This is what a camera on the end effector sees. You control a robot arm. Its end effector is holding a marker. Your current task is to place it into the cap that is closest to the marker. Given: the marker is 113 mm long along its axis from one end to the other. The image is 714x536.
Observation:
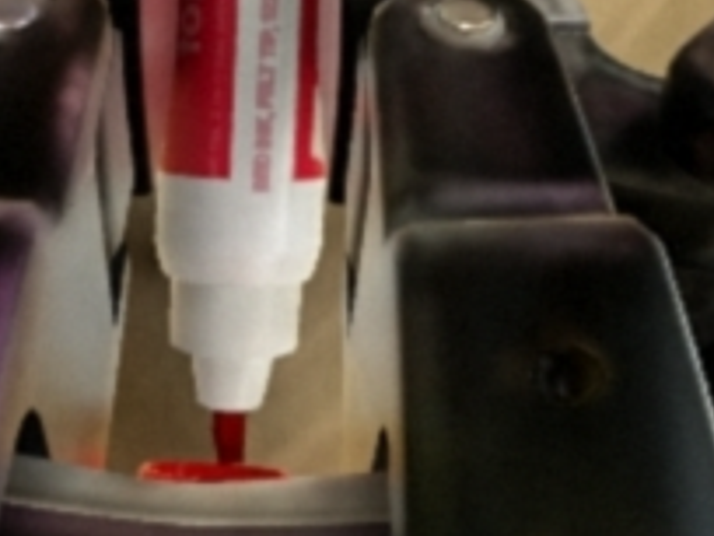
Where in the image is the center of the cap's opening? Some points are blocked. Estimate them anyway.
[215, 472]
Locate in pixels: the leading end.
[228, 460]
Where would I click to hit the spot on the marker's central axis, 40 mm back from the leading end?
[246, 87]
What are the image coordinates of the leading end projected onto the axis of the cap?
[216, 460]
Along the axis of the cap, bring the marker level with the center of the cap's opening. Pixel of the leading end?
[228, 472]
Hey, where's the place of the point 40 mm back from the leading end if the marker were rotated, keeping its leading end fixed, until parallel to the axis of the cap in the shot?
[242, 100]
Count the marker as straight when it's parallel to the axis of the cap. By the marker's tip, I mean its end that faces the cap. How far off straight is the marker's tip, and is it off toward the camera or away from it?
15°, away from the camera
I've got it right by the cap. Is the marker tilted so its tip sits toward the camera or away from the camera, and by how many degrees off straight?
Tip away from the camera, 15°
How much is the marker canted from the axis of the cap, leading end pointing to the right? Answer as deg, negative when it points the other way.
-1
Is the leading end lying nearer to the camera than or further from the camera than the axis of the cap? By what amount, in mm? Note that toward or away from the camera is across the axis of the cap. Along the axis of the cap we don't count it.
Can't tell exactly from this view: probably between 7.0 mm nearer and 7.0 mm further. I'd look again from closer, or from another side.
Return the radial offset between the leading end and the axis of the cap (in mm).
1.3 mm
